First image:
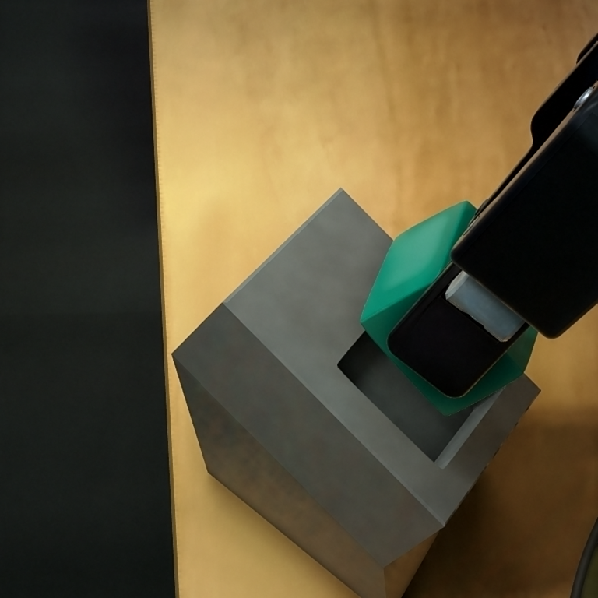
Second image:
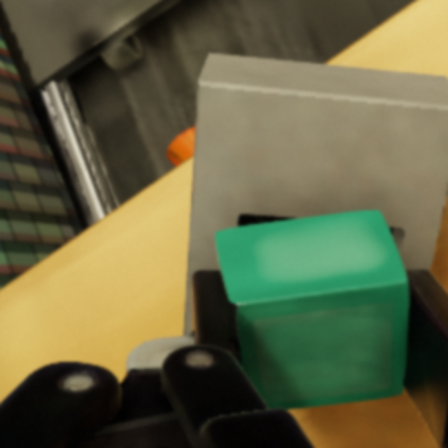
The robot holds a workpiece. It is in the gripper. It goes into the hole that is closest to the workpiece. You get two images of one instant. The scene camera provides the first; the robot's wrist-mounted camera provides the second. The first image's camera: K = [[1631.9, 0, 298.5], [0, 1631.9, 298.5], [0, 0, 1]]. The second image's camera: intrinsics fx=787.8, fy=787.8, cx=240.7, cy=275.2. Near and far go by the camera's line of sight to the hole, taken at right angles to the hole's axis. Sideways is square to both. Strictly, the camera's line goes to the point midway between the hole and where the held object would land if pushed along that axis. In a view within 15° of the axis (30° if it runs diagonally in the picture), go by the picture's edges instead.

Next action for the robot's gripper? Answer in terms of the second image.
Tilt the workpiece's rear end 6 deg left and 13 deg closer to the camera, pivoting on its leading end. Turn it 10 deg clockwise, as seen from its rear end. Shift the workpiece 2.5 mm right and 10.9 mm farther from the camera. Then push it straight in.

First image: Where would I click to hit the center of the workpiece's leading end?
x=418, y=327

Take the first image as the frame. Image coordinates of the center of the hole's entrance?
x=423, y=374

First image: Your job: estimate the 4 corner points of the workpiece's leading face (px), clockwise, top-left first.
x=393, y=235, x=476, y=331, x=444, y=421, x=355, y=321

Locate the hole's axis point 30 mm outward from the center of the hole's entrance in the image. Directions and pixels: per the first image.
x=495, y=316

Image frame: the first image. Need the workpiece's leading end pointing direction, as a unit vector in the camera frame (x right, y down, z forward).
[-0.71, 0.39, 0.58]

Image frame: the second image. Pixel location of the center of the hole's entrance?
x=311, y=288

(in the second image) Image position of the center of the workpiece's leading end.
x=300, y=276

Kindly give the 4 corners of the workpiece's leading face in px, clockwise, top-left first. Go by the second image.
x=212, y=226, x=381, y=206, x=378, y=320, x=229, y=338

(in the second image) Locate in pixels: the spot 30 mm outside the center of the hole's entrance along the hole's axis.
x=315, y=358

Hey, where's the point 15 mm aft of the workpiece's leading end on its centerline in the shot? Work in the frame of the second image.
x=310, y=324

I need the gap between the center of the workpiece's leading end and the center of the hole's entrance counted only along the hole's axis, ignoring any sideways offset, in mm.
13.9

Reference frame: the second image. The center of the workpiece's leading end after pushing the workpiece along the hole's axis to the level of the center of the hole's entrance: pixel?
x=300, y=248

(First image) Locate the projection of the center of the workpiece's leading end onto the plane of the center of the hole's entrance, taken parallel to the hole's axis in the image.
x=386, y=353
